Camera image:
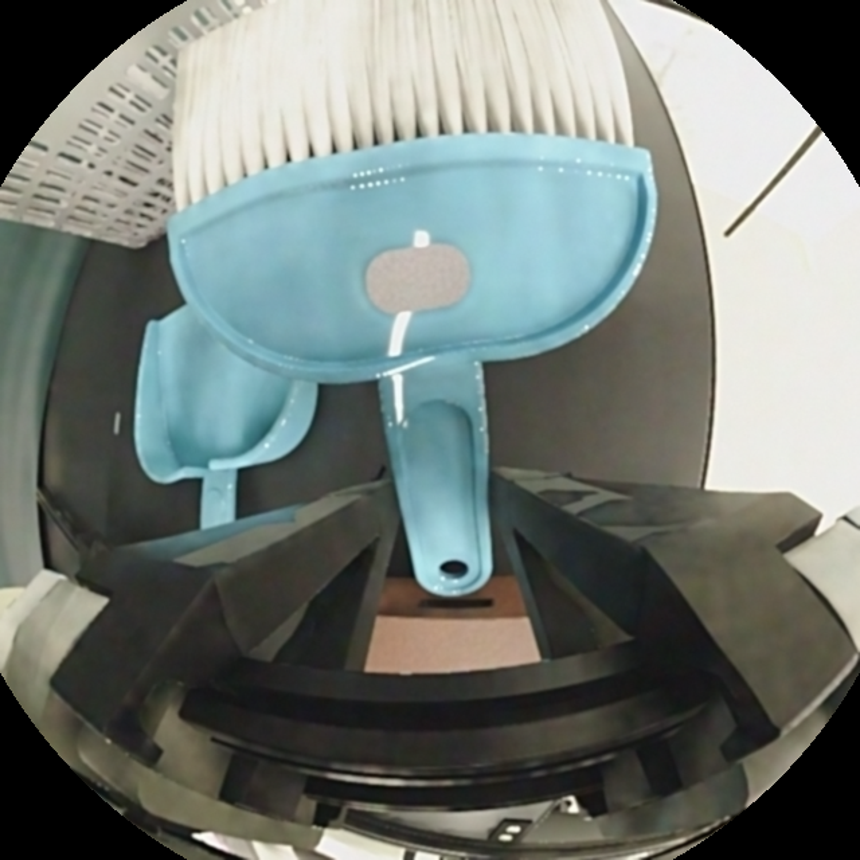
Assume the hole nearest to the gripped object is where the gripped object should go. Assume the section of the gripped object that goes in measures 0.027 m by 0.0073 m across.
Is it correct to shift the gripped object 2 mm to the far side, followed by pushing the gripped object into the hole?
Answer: No. Tilt the gripped object's tail end 29 deg to the far side, pivoting on its leading end. Roll it 9 deg clockwise, as seen from its tail end. Then make that move, and push it straight in.
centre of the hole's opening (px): [456, 603]
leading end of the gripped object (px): [454, 589]
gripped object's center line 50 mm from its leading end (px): [444, 483]
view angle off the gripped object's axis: 37 deg
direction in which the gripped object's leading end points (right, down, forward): [0.10, 0.90, 0.43]
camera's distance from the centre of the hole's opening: 13.8 cm
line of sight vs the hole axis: 64 deg
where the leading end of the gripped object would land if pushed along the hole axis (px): [455, 605]
